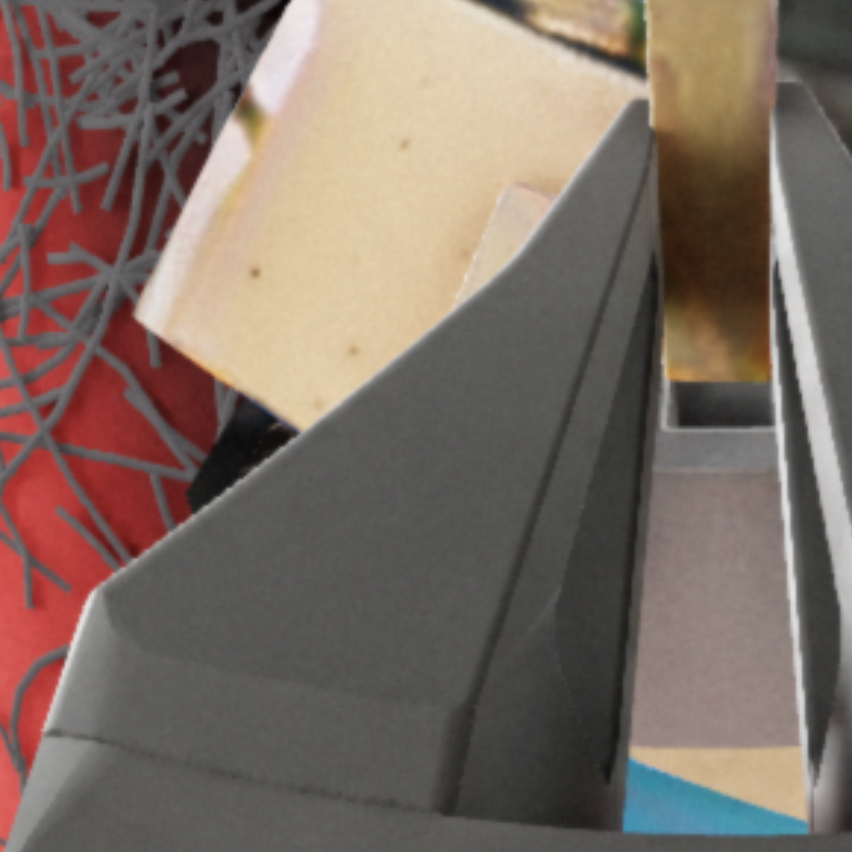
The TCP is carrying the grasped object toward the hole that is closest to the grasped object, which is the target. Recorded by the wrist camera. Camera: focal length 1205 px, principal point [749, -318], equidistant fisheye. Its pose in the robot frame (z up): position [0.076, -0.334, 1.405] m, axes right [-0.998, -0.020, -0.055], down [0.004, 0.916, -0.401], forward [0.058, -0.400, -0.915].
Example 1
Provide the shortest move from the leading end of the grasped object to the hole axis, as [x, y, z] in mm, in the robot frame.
[0.0, -0.7, -1.5]

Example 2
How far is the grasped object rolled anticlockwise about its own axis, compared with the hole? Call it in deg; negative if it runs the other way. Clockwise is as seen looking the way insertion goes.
-2.5

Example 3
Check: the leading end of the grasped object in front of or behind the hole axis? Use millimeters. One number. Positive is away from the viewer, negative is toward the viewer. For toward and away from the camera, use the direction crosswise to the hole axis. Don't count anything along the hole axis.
-1.6
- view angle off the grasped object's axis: 44.2°

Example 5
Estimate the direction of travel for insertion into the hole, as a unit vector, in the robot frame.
[0.00, 0.90, -0.44]

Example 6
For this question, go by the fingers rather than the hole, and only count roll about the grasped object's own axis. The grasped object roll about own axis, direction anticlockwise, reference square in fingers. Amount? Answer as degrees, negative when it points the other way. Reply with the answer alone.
-1.7
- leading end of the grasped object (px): [720, 350]
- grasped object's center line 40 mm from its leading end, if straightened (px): [712, 0]

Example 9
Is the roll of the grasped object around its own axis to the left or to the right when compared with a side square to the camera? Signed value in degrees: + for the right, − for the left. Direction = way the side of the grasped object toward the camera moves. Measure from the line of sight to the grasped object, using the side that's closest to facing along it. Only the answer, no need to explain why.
-3.4
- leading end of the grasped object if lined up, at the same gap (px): [721, 342]
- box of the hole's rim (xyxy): [666, 371, 779, 428]
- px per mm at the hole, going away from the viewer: 5.1

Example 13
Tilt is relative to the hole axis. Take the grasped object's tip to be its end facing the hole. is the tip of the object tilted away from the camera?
yes

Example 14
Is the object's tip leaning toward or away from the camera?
It's leaning away from the camera.
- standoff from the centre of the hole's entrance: 7.9 mm
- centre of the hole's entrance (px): [723, 399]
